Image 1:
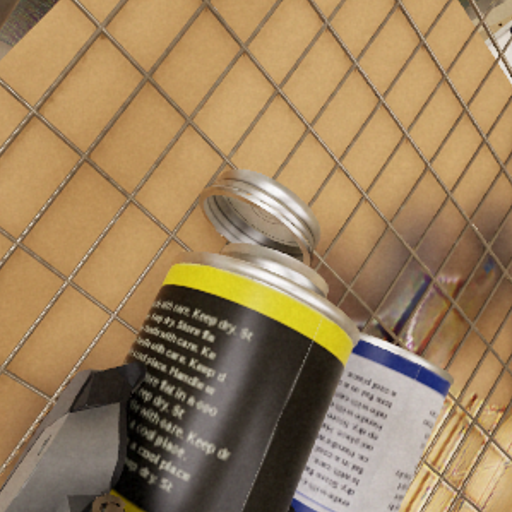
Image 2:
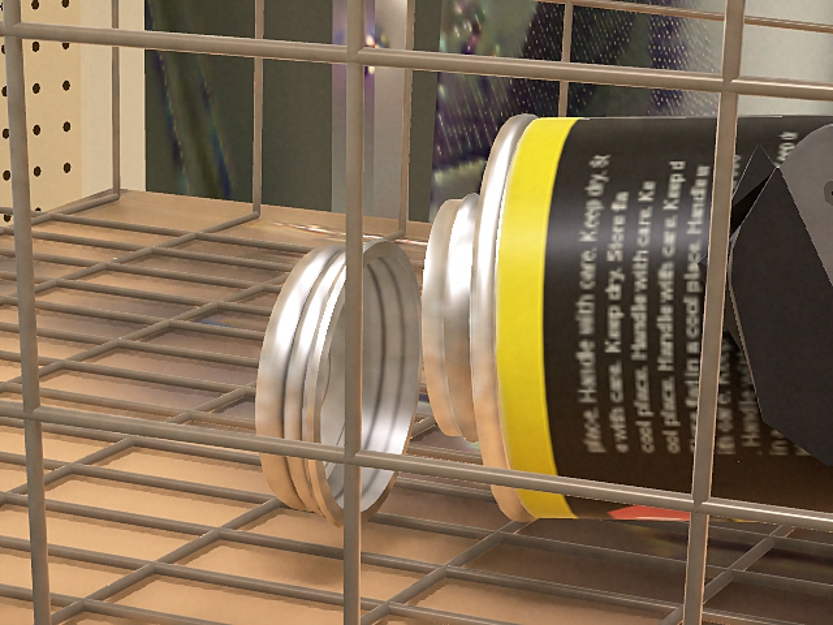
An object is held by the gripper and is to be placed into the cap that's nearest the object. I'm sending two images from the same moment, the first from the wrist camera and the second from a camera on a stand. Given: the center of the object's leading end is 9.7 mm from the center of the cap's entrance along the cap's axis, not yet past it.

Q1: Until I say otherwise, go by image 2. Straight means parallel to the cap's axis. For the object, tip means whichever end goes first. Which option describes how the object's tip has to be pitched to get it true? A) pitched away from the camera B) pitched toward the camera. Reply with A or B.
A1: A
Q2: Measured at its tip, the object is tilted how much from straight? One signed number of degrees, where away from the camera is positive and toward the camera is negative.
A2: -5.3°
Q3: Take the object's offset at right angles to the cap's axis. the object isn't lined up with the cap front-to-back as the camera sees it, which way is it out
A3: back, away from the camera
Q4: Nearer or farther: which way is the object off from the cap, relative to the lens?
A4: Farther
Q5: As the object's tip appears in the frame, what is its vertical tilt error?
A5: Tip tilted down
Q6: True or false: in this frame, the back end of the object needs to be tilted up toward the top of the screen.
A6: False
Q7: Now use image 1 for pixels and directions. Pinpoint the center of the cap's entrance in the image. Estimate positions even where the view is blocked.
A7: (251, 234)
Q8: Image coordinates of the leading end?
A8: (273, 272)
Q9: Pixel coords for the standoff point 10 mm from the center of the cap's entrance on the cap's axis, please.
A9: (237, 255)
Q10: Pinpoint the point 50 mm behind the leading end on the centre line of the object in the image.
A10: (214, 402)
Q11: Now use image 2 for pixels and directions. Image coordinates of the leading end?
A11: (451, 317)
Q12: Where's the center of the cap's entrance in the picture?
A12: (371, 384)
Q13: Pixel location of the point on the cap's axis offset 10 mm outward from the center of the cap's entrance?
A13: (427, 392)
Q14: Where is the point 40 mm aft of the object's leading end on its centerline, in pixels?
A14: (685, 318)
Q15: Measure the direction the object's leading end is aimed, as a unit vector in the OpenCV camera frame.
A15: [-0.97, 0.00, 0.26]
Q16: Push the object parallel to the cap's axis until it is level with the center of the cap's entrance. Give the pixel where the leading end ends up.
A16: (398, 310)
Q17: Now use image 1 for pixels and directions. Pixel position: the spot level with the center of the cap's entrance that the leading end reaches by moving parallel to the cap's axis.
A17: (287, 250)
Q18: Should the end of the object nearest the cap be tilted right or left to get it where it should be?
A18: right
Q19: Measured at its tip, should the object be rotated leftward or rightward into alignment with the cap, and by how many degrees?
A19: Rightward, 8.5°
